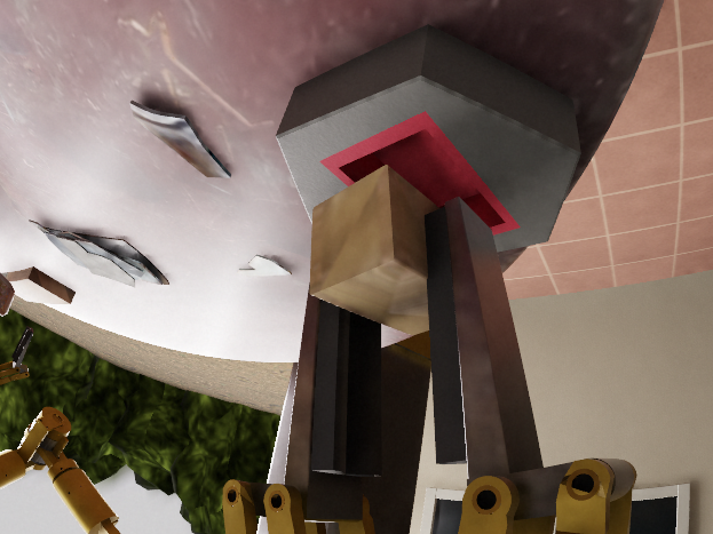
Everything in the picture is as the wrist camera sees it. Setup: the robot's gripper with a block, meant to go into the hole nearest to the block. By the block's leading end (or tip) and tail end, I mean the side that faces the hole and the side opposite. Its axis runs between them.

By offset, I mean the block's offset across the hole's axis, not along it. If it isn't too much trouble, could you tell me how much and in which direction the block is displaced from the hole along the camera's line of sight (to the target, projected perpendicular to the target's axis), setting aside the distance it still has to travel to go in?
3.5 mm toward the camera
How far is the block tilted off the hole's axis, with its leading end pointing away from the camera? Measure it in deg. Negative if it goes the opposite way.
1
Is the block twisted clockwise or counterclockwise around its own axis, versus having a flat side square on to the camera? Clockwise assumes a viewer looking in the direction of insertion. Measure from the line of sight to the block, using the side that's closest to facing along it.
counterclockwise
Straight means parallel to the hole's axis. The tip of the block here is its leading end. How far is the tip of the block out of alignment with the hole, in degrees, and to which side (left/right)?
11 degrees, left
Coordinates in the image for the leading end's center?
(397, 222)
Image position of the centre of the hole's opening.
(426, 197)
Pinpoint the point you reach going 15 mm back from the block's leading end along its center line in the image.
(401, 264)
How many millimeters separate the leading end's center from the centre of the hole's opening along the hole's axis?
13.3 mm
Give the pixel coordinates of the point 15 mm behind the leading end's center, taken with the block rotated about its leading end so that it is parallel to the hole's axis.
(391, 264)
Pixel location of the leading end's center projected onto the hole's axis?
(422, 231)
